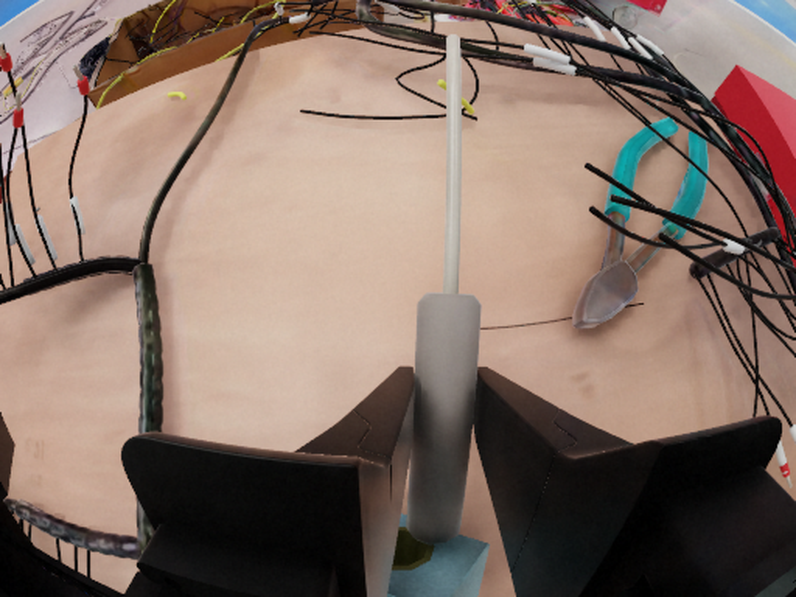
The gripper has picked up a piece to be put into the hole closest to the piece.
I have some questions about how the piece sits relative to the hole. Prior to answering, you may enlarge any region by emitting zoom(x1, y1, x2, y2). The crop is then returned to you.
zoom(270, 327, 540, 597)
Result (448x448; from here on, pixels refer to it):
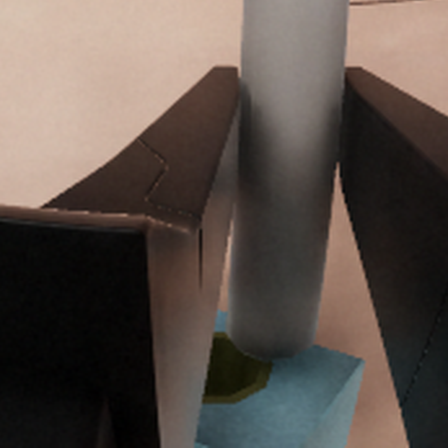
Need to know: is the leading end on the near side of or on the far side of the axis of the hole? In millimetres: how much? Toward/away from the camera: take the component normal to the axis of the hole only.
8.2 mm to the far side
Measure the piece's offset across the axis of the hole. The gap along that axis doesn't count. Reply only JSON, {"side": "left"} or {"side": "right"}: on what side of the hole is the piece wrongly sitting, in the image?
{"side": "right"}
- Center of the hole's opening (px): (210, 365)
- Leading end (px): (270, 341)
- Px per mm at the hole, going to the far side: 3.4
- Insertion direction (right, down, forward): [-0.05, 1.00, 0.04]
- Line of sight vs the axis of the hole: 50°
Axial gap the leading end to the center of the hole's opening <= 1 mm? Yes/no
Yes
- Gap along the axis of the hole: 0.4 mm
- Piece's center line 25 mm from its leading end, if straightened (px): (283, 228)
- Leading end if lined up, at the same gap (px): (210, 363)
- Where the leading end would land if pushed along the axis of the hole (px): (270, 343)
